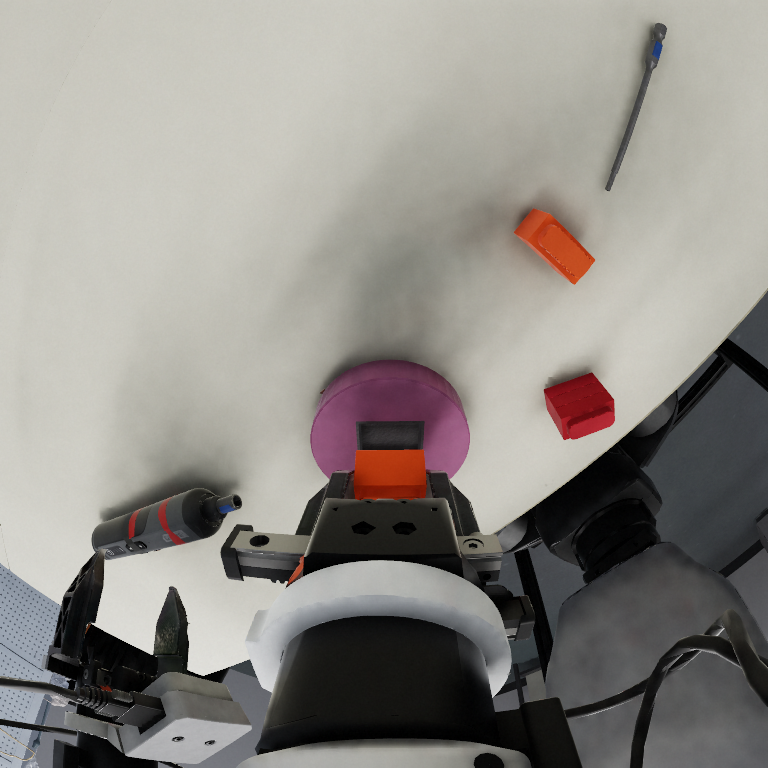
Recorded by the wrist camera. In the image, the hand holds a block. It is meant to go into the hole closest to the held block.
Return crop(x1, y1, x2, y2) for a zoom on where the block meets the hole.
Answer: crop(310, 390, 460, 540)
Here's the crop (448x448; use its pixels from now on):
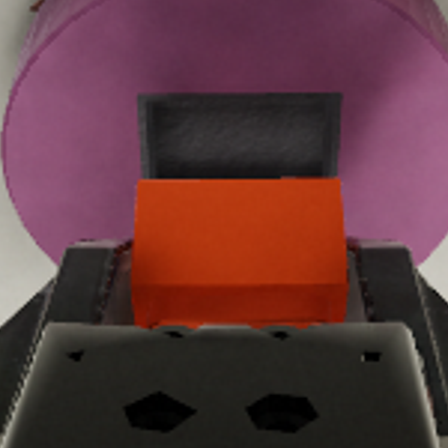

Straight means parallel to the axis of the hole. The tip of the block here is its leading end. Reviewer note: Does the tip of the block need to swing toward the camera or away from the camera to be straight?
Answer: The tip needs to swing 9° away from the camera.

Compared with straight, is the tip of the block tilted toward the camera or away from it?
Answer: The tip is tilted 9° toward the camera.

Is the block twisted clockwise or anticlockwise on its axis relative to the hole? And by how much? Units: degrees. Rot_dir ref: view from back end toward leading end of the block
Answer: 0°

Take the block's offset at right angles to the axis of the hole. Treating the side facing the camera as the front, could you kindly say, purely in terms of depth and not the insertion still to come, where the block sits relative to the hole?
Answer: In front of it

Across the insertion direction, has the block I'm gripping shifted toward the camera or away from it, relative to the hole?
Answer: It has shifted toward the camera.

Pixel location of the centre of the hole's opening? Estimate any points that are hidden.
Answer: (239, 172)

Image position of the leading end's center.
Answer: (239, 240)

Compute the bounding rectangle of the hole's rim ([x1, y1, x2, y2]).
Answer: [144, 98, 334, 237]

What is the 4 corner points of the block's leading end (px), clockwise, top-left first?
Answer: (137, 178), (340, 177), (329, 293), (149, 294)

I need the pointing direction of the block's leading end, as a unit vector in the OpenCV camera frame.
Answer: [0.01, -0.64, 0.77]

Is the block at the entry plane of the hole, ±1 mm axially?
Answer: No

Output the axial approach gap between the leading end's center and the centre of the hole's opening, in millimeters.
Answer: 20.1

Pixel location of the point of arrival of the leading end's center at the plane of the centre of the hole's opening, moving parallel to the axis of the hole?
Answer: (238, 161)
